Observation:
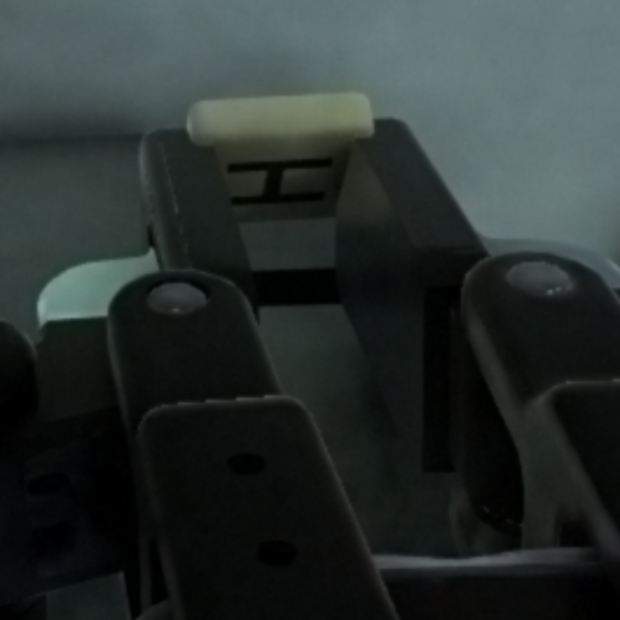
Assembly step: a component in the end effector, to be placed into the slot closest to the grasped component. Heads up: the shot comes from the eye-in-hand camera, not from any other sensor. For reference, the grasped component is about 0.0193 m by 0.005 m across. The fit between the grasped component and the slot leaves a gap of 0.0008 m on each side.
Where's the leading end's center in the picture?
(264, 206)

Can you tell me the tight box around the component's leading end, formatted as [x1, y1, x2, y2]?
[179, 184, 351, 230]

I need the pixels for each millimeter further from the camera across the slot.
5.2

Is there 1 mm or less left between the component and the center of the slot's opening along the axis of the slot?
No

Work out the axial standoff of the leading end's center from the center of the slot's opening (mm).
12.0

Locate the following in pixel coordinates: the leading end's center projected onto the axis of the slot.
(267, 206)

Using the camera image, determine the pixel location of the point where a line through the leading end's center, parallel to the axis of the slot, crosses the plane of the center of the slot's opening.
(261, 289)

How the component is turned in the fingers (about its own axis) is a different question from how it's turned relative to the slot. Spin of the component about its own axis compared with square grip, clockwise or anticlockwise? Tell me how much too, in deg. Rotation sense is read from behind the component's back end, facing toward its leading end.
1° anticlockwise

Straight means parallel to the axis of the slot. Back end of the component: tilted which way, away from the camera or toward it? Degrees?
Toward the camera, 24°

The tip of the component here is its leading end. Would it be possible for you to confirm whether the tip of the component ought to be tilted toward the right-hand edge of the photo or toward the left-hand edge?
It ought to be tilted toward the right-hand edge.
